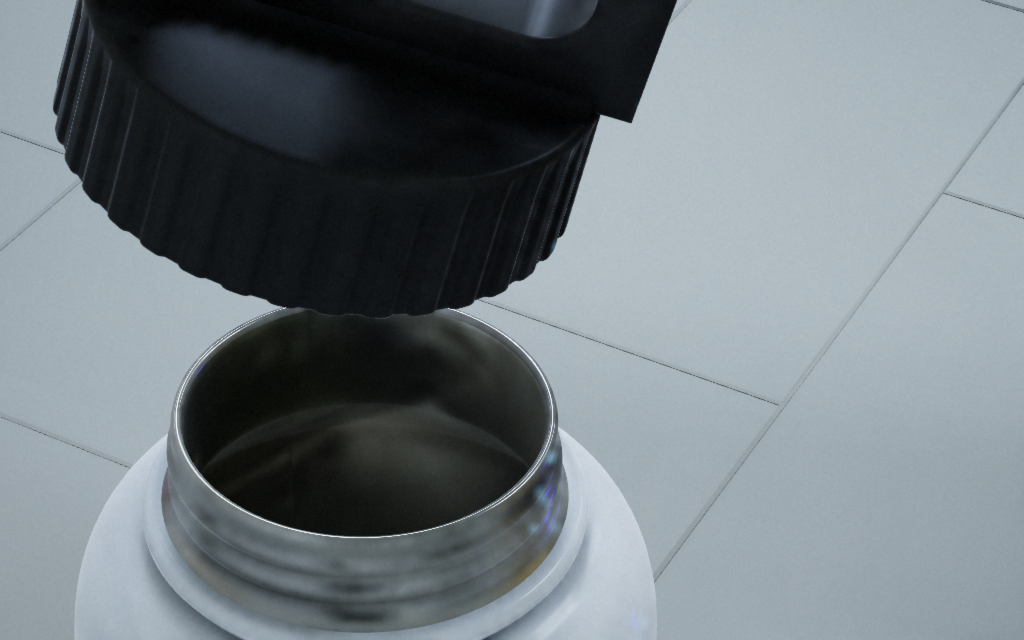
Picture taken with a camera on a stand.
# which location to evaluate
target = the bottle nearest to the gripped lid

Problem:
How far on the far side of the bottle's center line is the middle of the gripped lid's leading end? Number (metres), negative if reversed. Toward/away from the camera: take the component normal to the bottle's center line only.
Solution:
-0.014

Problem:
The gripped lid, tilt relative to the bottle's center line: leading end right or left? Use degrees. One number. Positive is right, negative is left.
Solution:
-13

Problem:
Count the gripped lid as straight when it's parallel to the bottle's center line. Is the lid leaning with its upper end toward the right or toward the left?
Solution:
Its upper end is leaning toward the right.

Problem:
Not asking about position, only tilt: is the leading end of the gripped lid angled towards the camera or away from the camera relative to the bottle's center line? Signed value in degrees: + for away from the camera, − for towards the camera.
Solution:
+2

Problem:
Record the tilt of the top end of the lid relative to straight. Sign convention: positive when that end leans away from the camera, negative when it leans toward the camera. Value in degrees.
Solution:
-2°
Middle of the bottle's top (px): (365, 410)
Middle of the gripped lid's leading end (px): (315, 146)
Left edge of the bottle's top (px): (168, 414)
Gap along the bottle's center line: 0.057 m
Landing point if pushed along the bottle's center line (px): (322, 473)
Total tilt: 13°
